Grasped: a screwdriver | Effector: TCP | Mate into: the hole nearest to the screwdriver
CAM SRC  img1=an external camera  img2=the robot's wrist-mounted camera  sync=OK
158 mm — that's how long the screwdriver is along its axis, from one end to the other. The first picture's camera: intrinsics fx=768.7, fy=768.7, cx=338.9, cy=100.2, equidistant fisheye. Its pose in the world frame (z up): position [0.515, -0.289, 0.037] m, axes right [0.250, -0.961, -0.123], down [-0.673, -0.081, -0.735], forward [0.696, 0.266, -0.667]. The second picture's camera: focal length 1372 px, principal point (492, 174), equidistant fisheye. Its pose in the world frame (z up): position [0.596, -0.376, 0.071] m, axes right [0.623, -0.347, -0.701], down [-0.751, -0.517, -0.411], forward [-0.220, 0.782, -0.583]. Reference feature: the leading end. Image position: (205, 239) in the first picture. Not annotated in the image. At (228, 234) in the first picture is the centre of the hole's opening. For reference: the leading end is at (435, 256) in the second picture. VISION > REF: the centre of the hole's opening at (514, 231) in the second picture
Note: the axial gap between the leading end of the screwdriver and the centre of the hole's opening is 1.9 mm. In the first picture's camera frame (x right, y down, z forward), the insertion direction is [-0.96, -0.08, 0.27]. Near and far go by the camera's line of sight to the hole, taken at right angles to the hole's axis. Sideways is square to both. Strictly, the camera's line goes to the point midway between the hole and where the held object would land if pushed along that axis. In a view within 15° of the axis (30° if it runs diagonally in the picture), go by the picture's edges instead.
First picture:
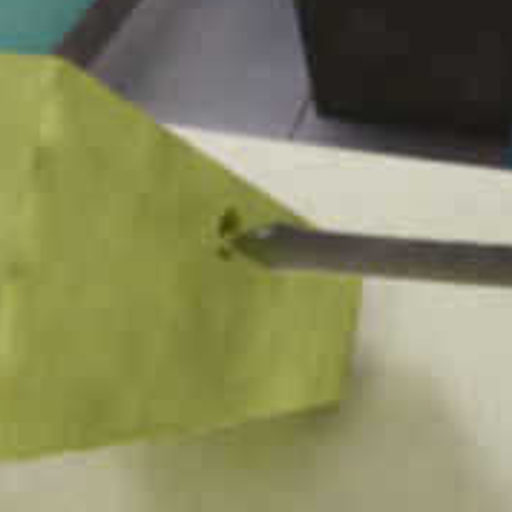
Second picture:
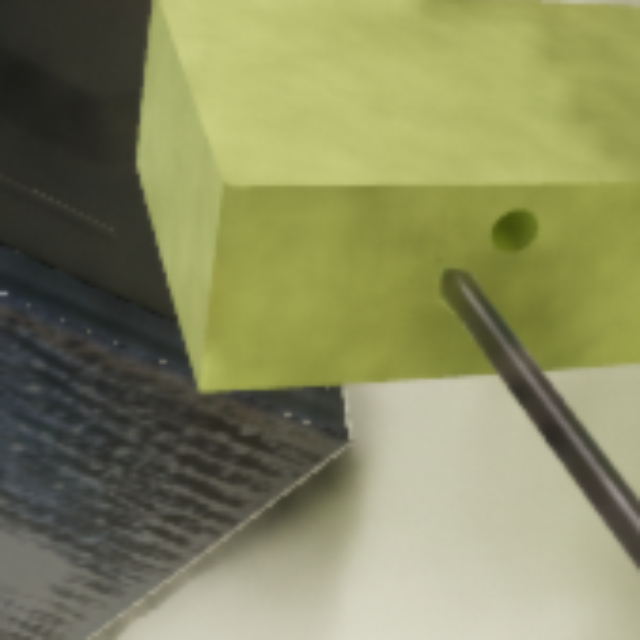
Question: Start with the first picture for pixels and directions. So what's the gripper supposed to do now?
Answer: Swing the screwdriver's tail end 3° toward the bottom of the picture and 3° nearer to the camera, pivoting on its leading end. Move the screwdriver 0.8 mm toward the top of the picture and 10.2 mm further from the camera. Then slide it straight in.
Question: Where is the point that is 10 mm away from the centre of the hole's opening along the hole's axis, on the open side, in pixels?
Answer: (319, 247)
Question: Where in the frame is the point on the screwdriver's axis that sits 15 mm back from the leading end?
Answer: (365, 255)
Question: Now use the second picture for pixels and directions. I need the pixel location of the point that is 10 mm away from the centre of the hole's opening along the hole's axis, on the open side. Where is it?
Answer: (547, 281)
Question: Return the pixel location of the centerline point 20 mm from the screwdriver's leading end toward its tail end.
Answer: (510, 359)
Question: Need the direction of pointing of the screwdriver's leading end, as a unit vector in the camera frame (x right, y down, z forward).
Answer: [-0.41, -0.47, 0.78]
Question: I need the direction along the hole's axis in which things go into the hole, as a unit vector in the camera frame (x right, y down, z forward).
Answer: [-0.35, -0.52, 0.78]
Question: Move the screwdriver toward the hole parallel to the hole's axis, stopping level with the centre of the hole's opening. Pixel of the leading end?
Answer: (429, 246)
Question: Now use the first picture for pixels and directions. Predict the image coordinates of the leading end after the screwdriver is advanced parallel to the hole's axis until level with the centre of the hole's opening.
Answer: (186, 236)
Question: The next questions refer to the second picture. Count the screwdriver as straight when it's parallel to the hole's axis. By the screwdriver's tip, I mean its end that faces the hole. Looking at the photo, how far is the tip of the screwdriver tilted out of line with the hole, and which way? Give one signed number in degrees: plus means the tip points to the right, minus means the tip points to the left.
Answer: -4°
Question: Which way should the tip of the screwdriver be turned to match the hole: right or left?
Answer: Right
